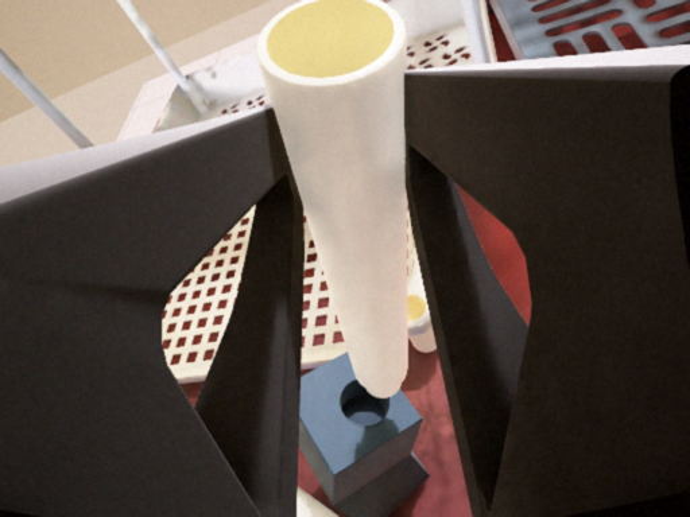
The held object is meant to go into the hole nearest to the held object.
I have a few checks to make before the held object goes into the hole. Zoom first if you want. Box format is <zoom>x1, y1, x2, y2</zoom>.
<zoom>230, 260, 480, 510</zoom>
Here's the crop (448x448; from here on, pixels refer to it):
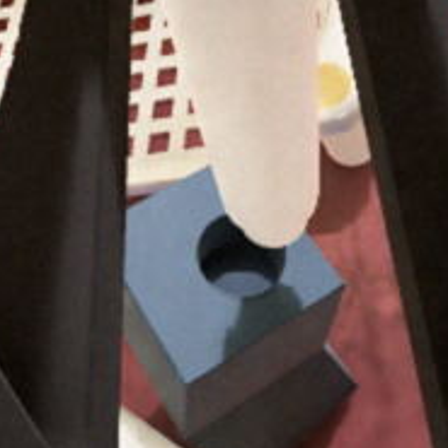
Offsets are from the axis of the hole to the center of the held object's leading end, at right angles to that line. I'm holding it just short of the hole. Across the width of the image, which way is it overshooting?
To the right.
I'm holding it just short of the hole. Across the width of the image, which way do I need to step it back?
To the left.
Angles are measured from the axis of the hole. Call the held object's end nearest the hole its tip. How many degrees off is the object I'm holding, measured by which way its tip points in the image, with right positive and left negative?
6.2°
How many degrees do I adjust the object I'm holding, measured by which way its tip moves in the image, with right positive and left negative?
-6.2°
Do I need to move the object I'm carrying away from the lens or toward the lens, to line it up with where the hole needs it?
I need to move it away from the lens.
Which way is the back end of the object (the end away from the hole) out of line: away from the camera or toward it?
Toward it
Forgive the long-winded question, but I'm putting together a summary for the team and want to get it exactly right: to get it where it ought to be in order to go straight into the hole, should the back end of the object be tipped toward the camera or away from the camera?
Away
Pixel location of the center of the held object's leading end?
[273, 212]
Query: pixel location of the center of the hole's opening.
[241, 253]
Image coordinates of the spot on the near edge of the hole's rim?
[234, 296]
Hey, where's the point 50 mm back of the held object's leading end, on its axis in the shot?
[258, 115]
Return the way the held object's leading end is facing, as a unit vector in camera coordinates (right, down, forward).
[0.11, 0.52, 0.84]
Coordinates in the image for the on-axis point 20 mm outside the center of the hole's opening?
[246, 212]
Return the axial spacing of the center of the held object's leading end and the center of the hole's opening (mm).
24.3 mm
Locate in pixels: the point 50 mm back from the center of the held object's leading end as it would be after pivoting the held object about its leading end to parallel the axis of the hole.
[297, 72]
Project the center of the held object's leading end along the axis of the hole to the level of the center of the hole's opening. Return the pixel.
[264, 261]
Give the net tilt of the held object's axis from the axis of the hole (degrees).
12.1°
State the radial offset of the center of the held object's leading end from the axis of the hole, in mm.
5.7 mm
